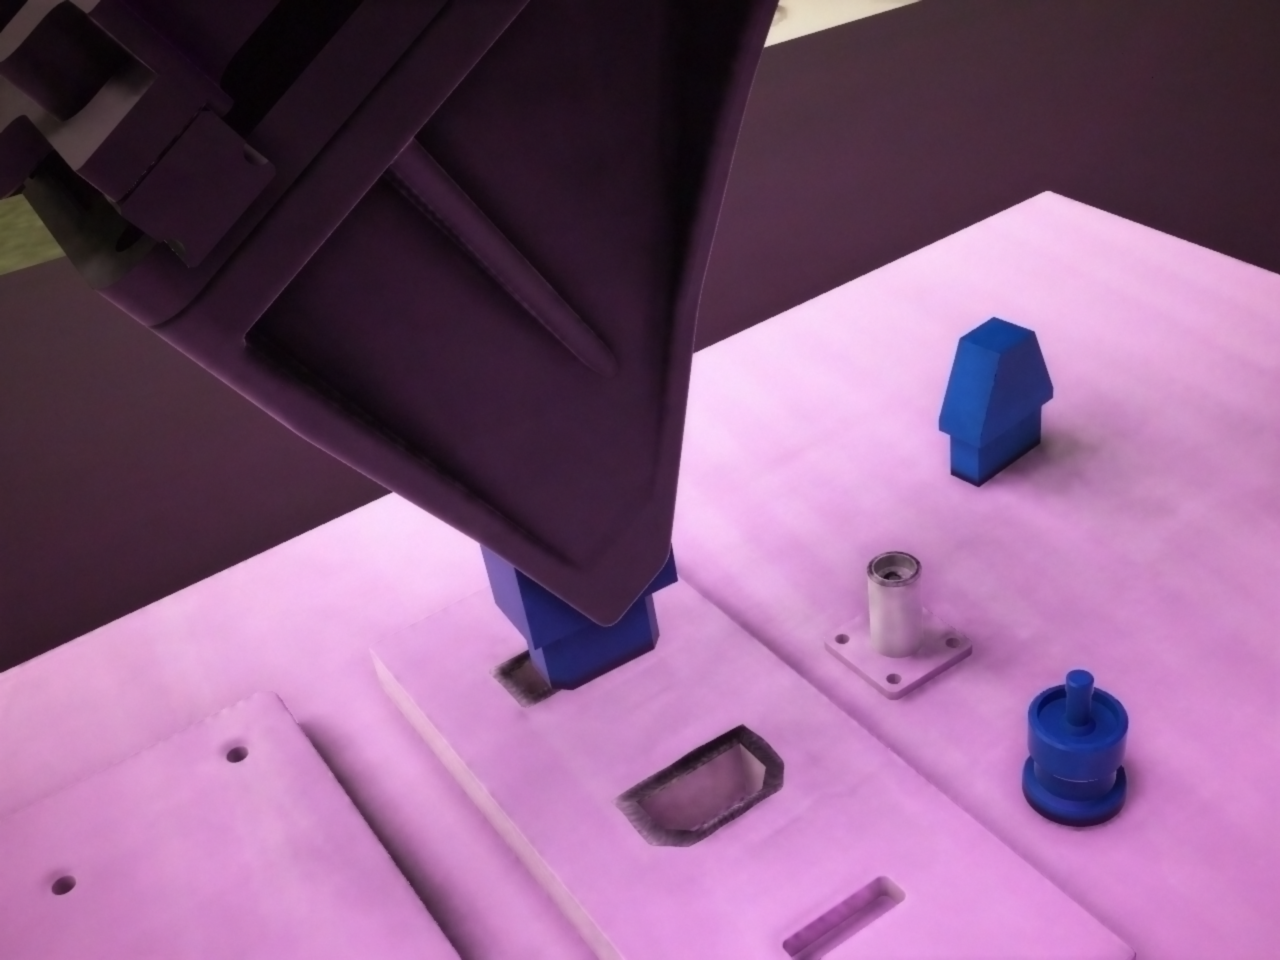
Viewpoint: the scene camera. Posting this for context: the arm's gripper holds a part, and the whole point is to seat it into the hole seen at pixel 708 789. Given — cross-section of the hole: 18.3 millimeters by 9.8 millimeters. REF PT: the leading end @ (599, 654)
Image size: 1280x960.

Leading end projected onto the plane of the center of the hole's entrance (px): (624, 775)
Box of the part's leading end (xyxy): [535, 613, 659, 690]

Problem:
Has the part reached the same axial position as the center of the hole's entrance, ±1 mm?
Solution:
No

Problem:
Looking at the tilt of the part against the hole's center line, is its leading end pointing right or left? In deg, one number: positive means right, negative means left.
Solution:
+1

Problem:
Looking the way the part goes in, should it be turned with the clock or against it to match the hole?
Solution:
Against it

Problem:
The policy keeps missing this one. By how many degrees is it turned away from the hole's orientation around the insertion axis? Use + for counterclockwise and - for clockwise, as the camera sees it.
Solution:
-4°

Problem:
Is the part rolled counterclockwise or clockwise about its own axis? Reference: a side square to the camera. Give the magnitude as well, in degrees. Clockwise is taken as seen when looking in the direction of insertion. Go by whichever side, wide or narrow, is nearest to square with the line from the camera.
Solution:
Counterclockwise, 20°

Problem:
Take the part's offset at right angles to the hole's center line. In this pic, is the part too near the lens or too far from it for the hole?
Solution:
Too far

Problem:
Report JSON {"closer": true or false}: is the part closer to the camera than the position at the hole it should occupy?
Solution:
{"closer": false}
